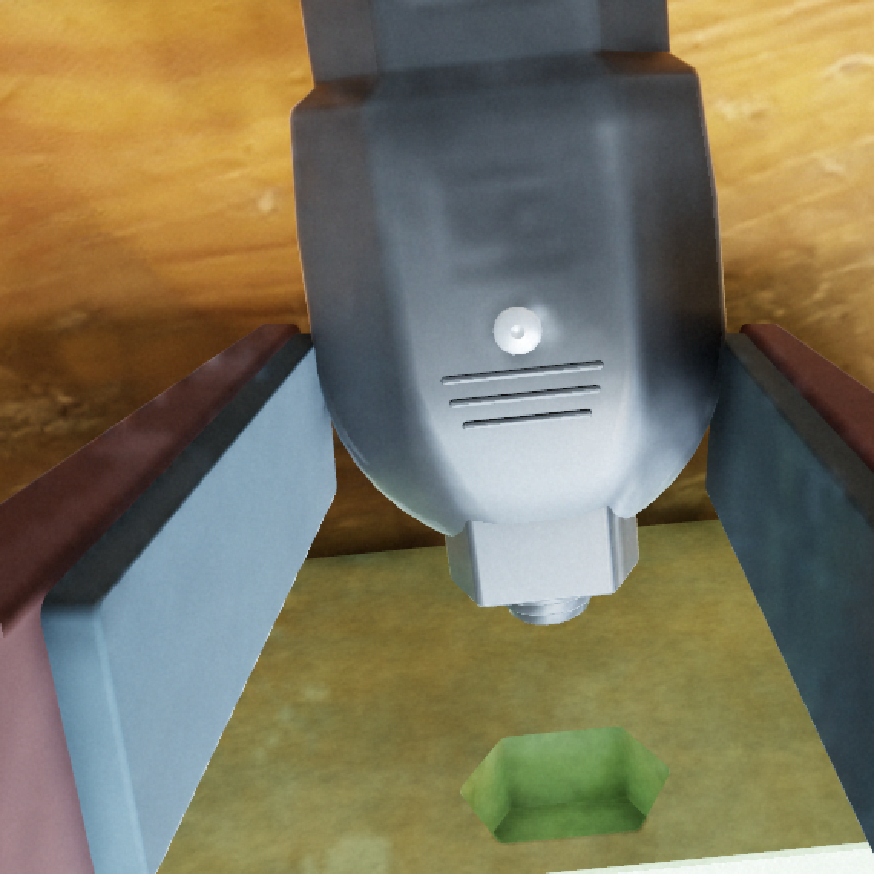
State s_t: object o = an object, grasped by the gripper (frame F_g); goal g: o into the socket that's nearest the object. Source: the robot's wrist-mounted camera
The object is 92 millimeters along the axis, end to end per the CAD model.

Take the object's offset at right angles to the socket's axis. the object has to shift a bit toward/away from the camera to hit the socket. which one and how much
toward, 2.3 mm
